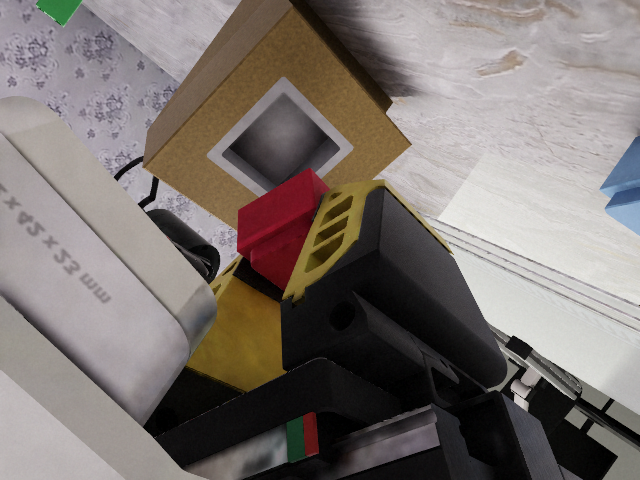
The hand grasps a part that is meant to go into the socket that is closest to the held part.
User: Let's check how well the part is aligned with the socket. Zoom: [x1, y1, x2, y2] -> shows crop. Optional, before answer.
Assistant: [140, 60, 390, 310]
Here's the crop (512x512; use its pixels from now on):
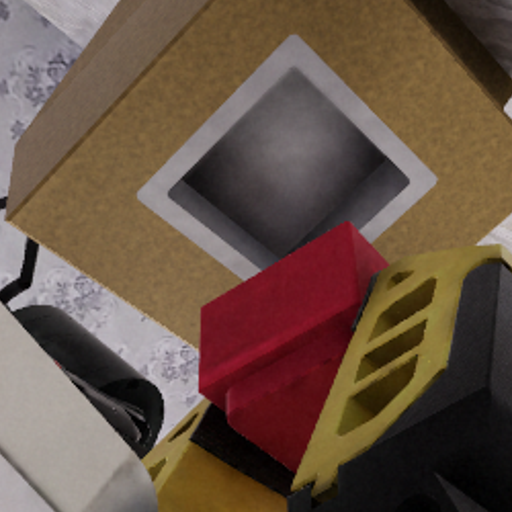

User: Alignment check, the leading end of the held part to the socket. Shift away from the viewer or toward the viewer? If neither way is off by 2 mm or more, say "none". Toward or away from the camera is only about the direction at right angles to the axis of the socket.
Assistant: Toward

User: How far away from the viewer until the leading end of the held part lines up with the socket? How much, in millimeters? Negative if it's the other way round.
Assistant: -7.8

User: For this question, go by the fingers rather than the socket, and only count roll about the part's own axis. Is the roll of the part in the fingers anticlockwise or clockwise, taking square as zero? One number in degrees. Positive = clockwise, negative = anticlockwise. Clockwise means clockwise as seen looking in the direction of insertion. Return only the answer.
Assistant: 6

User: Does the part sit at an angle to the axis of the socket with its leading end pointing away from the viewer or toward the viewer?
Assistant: Toward

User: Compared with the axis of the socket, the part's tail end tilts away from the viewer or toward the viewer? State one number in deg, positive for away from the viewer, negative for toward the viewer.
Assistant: 9

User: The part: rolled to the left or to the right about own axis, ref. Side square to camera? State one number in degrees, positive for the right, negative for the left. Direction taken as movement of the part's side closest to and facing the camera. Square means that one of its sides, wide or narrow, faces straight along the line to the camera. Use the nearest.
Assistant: -32

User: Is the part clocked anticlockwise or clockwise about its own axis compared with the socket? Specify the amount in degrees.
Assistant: 6° clockwise

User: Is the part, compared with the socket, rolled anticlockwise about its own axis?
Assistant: No

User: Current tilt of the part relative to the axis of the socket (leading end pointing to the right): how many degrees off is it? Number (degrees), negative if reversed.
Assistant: 10

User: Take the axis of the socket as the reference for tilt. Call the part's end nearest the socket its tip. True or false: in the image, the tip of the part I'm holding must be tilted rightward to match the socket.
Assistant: False

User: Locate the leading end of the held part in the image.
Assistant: [325, 316]

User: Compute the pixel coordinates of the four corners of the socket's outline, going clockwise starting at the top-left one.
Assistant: [293, 63], [412, 181], [291, 293], [164, 194]

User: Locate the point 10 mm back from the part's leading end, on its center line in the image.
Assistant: [329, 358]

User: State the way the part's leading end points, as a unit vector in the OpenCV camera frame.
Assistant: [-0.10, -0.75, 0.66]

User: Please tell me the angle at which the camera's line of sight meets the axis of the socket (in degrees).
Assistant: 28

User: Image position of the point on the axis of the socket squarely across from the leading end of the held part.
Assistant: [325, 277]

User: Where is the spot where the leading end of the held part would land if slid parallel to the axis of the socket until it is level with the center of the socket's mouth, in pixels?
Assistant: [292, 223]

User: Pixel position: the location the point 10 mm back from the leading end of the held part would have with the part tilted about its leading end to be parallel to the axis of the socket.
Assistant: [337, 349]
